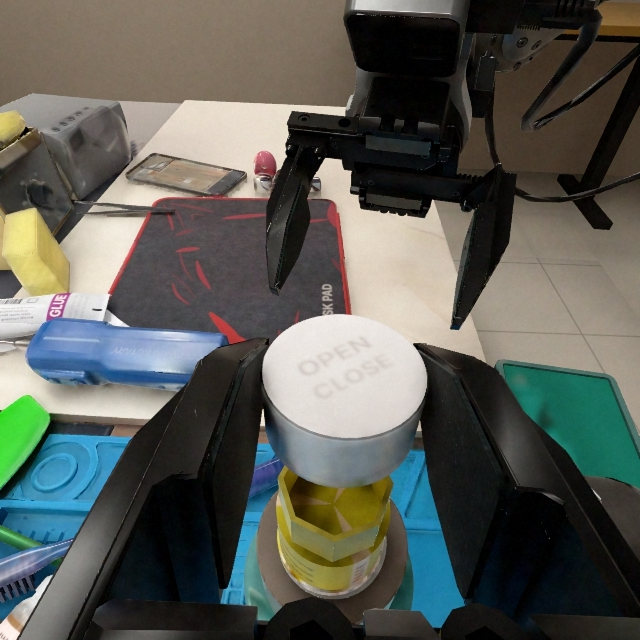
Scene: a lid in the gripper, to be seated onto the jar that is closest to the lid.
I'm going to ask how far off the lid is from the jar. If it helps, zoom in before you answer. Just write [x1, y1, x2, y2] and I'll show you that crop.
[150, 290, 470, 610]
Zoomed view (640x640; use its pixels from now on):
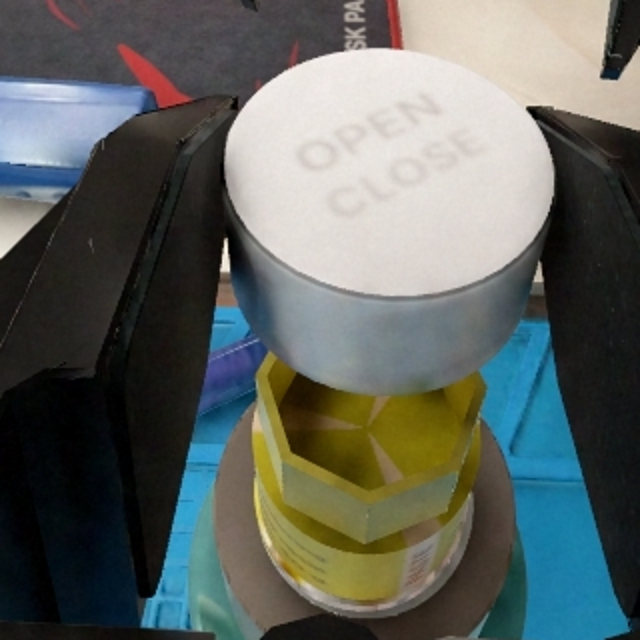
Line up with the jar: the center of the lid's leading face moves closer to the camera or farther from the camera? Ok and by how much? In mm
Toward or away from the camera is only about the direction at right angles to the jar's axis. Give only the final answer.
Closer, 4 mm
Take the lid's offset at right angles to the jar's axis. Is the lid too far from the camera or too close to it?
Too far from the camera, by 4 mm.
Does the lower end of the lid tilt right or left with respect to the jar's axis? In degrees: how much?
0 degrees
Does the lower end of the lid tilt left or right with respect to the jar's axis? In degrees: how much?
0 degrees
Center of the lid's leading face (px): x=379, y=254
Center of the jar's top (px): x=370, y=380
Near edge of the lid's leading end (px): x=366, y=395
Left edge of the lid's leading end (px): x=233, y=238
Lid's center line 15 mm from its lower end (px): x=387, y=167
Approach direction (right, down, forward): [-0.02, 0.73, 0.68]
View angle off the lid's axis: 36 degrees
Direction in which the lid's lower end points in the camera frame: [-0.02, 0.75, 0.66]
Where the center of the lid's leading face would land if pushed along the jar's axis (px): x=370, y=354
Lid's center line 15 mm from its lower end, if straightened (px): x=387, y=171
